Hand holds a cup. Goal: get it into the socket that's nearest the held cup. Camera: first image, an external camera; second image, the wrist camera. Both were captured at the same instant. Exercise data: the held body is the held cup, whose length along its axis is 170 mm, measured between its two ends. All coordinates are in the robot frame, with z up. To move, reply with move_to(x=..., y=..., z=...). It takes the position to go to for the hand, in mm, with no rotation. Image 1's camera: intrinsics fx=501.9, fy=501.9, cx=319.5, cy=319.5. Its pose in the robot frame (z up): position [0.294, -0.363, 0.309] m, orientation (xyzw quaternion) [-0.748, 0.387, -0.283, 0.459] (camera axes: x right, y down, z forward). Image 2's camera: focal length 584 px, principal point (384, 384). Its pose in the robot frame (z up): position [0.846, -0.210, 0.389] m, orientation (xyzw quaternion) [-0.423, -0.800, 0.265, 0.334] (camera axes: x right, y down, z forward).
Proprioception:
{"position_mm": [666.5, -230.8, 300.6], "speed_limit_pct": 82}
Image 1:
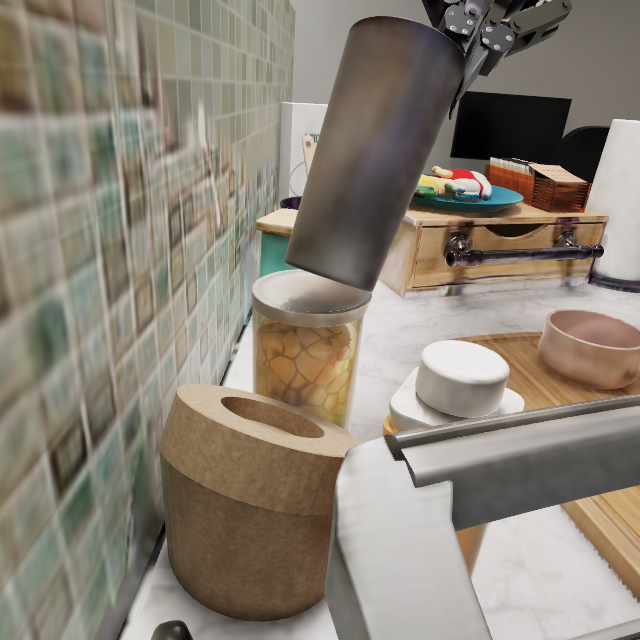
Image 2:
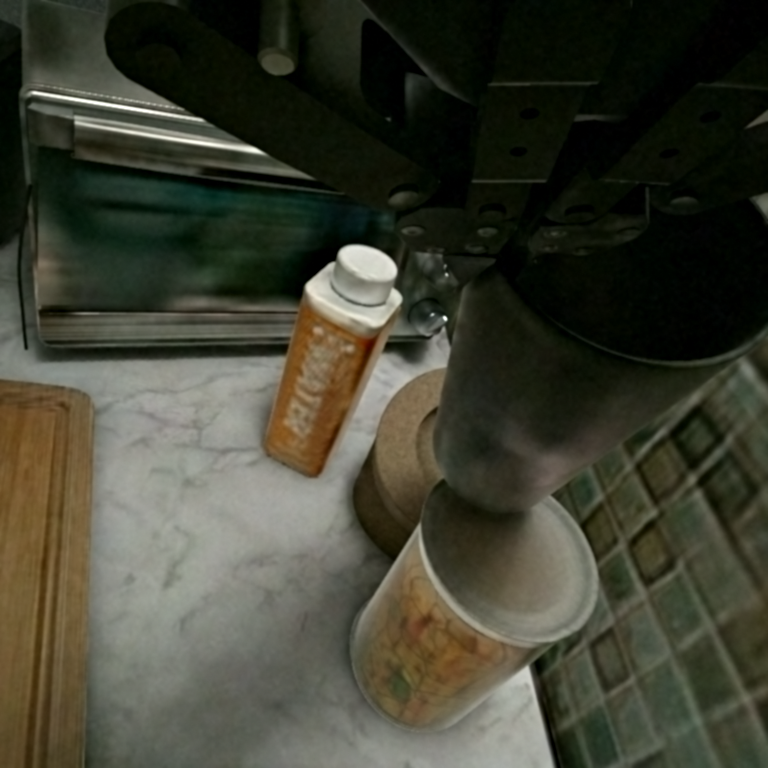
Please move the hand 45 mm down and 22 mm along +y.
move_to(x=666.5, y=-208.8, z=255.6)
